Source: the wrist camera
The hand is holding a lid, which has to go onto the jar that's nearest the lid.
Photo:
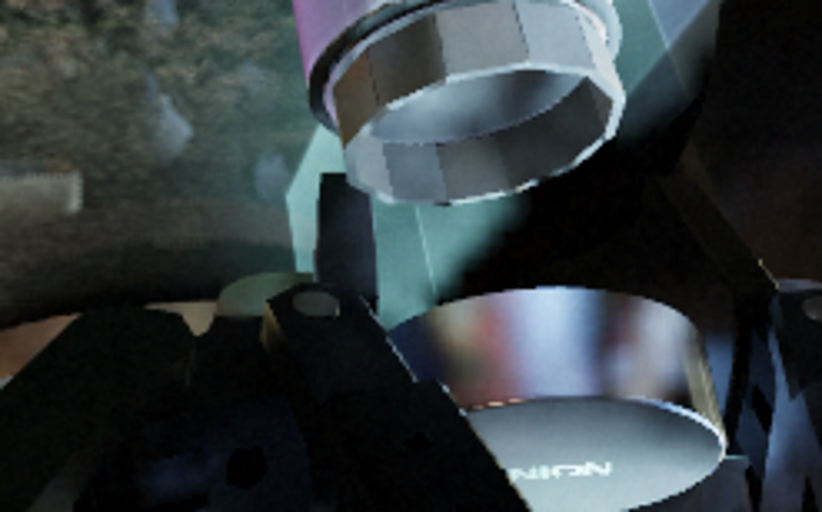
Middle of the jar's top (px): [483, 141]
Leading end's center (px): [530, 366]
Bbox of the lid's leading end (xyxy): [360, 286, 703, 429]
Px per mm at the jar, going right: 7.7
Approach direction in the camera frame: [-0.18, -0.79, 0.58]
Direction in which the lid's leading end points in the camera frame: [-0.03, -0.74, 0.68]
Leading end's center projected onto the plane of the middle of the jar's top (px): [483, 188]
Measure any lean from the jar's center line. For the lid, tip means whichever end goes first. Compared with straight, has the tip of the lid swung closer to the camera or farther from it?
farther
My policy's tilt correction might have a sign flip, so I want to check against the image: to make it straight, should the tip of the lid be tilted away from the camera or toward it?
The tip should be tilted toward the camera.
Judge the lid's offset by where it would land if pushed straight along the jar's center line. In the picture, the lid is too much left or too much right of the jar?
Too much left
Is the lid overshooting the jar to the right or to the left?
left
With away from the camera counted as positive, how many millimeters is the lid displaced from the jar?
14.3 mm
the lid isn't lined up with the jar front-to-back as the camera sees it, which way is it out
back, away from the camera
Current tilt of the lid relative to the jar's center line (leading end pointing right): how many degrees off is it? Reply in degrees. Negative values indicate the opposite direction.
7
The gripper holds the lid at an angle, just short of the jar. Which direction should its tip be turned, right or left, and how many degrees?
Left, 7 degrees
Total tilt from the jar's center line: 11 degrees
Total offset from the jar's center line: 14.3 mm
